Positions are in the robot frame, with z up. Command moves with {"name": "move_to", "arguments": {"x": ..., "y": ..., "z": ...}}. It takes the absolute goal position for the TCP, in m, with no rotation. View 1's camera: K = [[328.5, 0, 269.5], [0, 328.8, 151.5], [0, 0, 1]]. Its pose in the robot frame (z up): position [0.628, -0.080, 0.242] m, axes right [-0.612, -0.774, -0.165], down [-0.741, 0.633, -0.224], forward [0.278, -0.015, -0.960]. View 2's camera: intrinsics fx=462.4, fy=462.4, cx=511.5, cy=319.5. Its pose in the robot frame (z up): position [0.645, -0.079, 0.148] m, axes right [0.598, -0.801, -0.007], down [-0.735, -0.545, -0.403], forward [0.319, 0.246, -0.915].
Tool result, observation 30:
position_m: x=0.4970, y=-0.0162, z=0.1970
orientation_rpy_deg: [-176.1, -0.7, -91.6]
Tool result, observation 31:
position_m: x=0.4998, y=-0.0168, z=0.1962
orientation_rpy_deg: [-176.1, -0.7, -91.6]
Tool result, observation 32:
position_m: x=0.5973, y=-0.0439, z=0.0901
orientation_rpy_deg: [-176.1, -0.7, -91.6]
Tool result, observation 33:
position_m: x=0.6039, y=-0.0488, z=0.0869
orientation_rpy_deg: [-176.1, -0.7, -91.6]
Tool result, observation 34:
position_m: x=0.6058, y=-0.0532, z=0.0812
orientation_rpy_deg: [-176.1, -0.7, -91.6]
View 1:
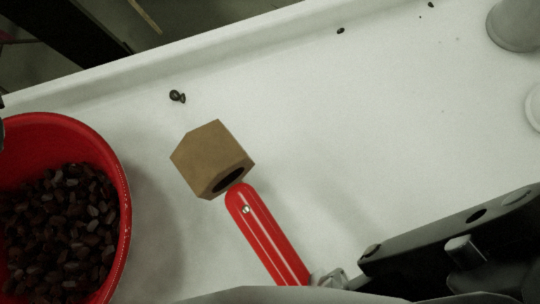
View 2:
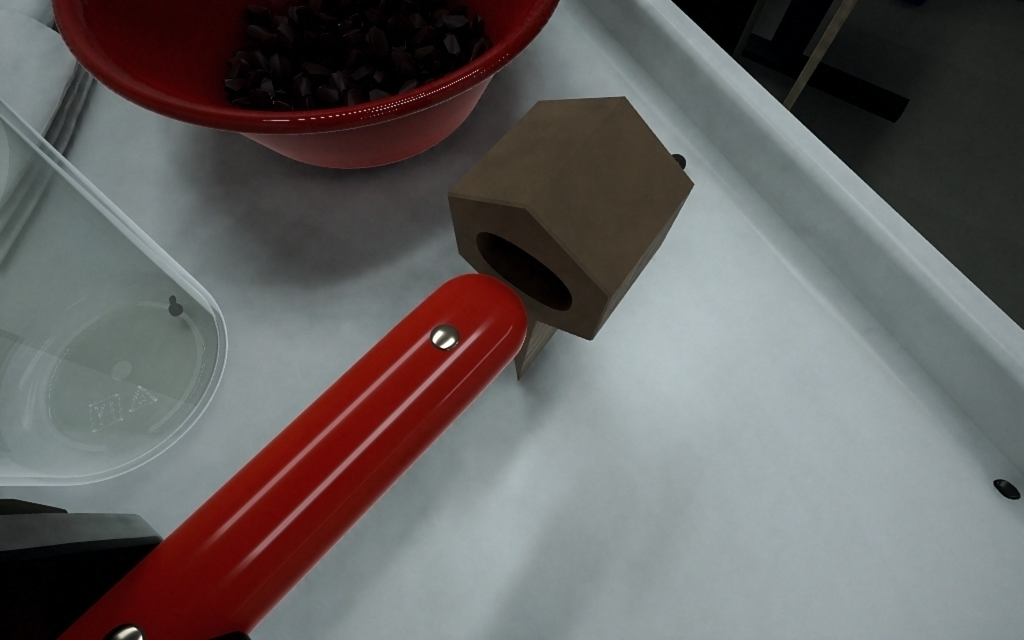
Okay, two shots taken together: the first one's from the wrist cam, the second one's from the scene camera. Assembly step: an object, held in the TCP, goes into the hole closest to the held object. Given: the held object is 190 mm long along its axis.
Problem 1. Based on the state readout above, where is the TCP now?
x=0.6058, y=-0.0532, z=0.0812

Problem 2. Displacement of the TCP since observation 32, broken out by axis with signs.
x=0.0085, y=-0.0093, z=-0.0089
